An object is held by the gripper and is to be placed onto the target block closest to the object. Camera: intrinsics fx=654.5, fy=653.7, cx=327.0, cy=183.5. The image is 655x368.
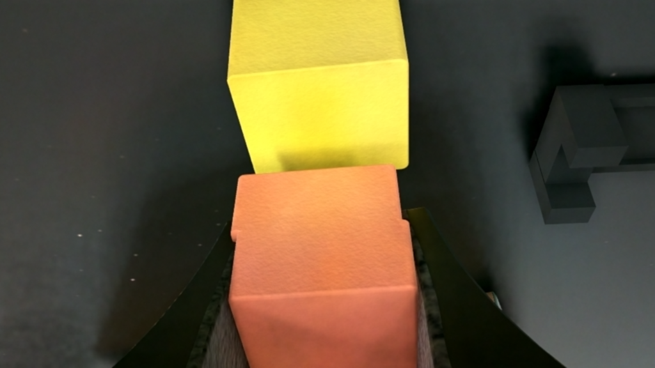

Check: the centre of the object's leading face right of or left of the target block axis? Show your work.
Leading end at [324, 225], target block at [325, 127]
Gap along the axis ≈ 11.7 mm
Pushed straight on, it lands at [322, 184]
Its miss has a component of 5.0 px left
Scale that way ≈ 4.44 px/mm
Offset = 5.0 / 4.44 = 1.1 mm
So: left
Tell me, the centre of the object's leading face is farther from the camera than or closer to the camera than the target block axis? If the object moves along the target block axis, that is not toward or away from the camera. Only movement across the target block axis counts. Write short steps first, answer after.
Leading end at [324, 225], target block at [325, 127]
Gap along the axis ≈ 11.7 mm
Pushed straight on, it lands at [322, 184]
Its miss has a component of 56.4 px farther from the camera
Scale that way ≈ 2.81 px/mm
Offset = 56.4 / 2.81 = 20.1 mm
So: farther
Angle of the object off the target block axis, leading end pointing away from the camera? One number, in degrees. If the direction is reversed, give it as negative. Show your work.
If it were straight, the object would be seen about 57° from end-on
It's seen about 46° from end-on
Its rear end leans 57 - 46 = 11° closer to the camera, so its leading end points farther from the camera
So: +11
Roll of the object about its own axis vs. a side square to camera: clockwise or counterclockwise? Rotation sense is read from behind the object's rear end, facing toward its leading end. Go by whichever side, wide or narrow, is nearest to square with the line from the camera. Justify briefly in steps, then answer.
Across its leading end, its midline runs from [252, 230] to [397, 220]
Square to the camera, that would run from [251, 225] to [397, 225]
So it's rolled about 6° counterclockwise
So: counterclockwise
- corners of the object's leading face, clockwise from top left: [237, 173], [395, 161], [399, 269], [264, 278]
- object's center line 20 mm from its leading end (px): [324, 296]
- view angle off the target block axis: 48 degrees
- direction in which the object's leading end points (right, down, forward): [0.00, -0.68, 0.74]
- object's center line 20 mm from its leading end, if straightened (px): [327, 305]
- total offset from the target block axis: 20.1 mm
